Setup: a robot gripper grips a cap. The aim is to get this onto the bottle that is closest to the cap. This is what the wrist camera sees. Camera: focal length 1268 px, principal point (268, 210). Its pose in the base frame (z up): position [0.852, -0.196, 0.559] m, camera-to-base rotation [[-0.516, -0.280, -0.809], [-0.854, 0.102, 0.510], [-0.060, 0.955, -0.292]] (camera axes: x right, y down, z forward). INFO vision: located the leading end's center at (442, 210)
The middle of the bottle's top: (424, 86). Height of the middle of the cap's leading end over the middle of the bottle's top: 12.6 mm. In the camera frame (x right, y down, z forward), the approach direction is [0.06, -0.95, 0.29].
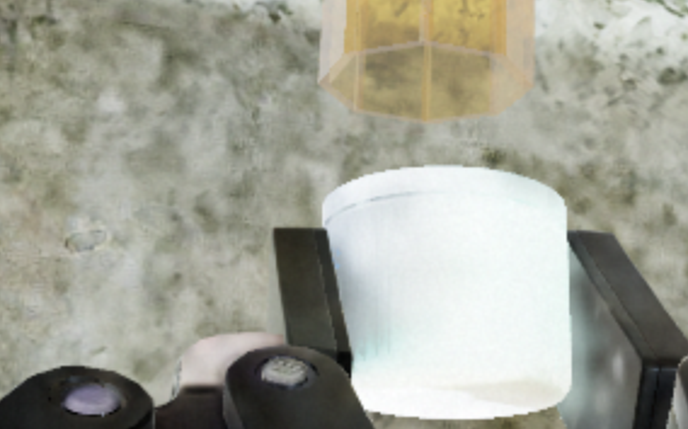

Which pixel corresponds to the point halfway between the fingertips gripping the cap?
(430, 294)
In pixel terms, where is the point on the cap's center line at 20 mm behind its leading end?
(440, 358)
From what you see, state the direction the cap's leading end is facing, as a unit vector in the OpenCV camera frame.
[0.06, -0.93, 0.36]
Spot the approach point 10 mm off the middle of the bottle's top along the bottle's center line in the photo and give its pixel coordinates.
(422, 161)
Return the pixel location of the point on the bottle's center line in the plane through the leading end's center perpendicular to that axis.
(421, 180)
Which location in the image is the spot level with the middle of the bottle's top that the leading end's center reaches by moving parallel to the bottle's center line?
(443, 121)
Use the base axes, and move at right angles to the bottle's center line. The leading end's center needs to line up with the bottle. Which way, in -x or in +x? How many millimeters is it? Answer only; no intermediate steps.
+x, 12.0 mm
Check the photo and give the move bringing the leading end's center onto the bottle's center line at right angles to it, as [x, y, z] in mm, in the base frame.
[12.0, -2.6, 0.0]
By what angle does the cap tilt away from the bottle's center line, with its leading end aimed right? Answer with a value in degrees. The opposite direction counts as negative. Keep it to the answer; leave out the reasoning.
-1
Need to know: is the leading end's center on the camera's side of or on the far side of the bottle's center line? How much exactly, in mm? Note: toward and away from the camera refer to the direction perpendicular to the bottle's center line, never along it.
far side, 12.0 mm
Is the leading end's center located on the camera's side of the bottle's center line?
no
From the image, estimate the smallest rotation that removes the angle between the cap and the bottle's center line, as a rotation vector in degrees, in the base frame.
[-2, -3, 0]
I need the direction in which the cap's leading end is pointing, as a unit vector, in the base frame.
[-0.06, 0.04, -1.00]
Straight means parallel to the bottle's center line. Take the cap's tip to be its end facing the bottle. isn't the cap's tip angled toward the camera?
no
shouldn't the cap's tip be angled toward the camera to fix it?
yes
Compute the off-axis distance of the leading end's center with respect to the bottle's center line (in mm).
12.3 mm
